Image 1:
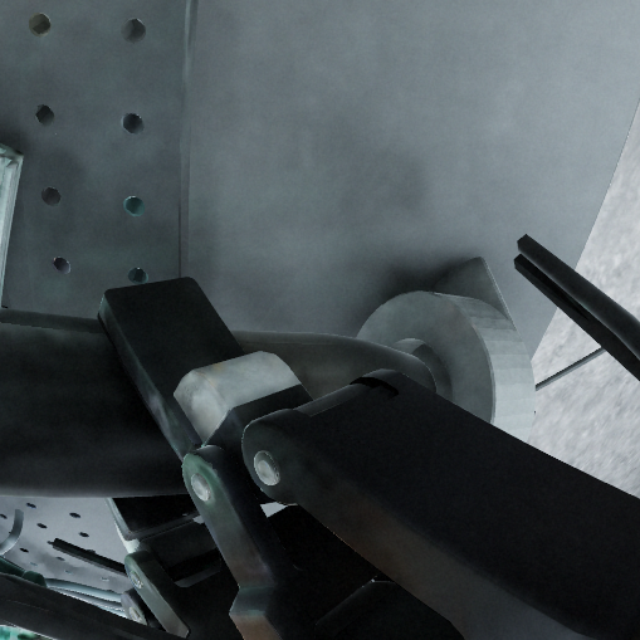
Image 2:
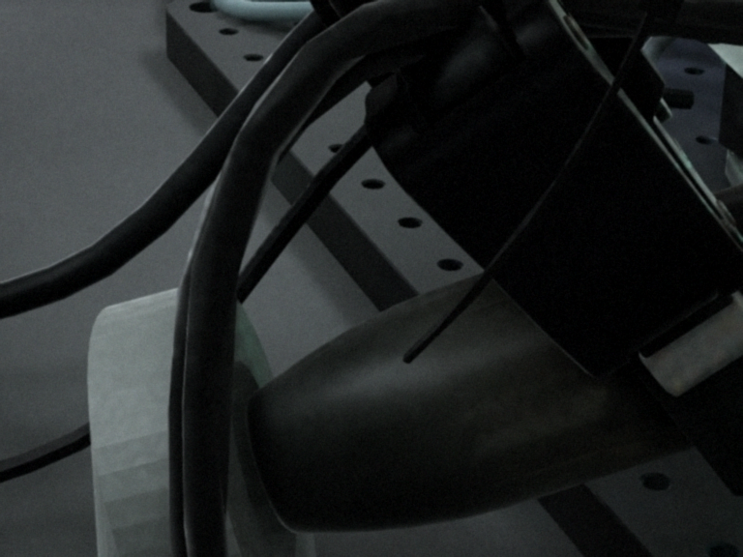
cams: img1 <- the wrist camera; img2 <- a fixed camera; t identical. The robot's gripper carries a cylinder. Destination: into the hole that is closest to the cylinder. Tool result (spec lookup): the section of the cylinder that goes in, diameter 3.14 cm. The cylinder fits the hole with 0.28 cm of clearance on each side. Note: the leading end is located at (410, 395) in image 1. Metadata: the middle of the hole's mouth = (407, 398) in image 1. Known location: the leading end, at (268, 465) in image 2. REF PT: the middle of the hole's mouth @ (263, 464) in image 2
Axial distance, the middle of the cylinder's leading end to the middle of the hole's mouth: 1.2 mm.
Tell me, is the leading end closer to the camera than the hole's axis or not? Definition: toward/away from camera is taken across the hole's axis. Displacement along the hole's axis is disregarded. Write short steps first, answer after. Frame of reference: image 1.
Image 1: leading end at (410, 395), hole at (407, 398)
Image 2: leading end at (268, 465), hole at (263, 464)
Let g be the gap along the axis, d the offset away from image 1's camera, and s the offset downward in image 1
s ≈ -0.7 mm
In image 1 it looks -0.9 mm out along the axis: 0.72 g + 0.69 d = -0.9
In image 2 it looks 0.7 mm out along the axis: 0.98 g + 0.2 d + 0.02 s = 0.7
Solving: g = 1.3 mm, d = -2.6 mm
=> Yes

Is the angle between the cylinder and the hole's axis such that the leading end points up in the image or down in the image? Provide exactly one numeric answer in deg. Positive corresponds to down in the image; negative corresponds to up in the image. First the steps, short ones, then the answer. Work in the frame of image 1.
Leading end at (410, 395)
50 mm back along its center line: (262, 407)
If it were straight, that would be at (261, 393)
The difference has a component of 13.9 px down in the image
At about 3.96 px/mm, that's 13.9 / 3.96 = 3.5 mm
Its tail end leans asin(3.5 / 50) = 4° that way, so its leading end points up in the image
=> -4
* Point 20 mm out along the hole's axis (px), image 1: (355, 398)
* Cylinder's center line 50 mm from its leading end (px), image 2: (545, 373)
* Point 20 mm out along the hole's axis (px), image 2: (374, 435)
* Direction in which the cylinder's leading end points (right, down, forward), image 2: [-0.94, 0.32, 0.11]
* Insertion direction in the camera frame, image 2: [-0.96, 0.25, 0.12]
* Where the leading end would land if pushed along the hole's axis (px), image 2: (261, 467)
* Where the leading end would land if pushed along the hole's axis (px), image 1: (412, 395)
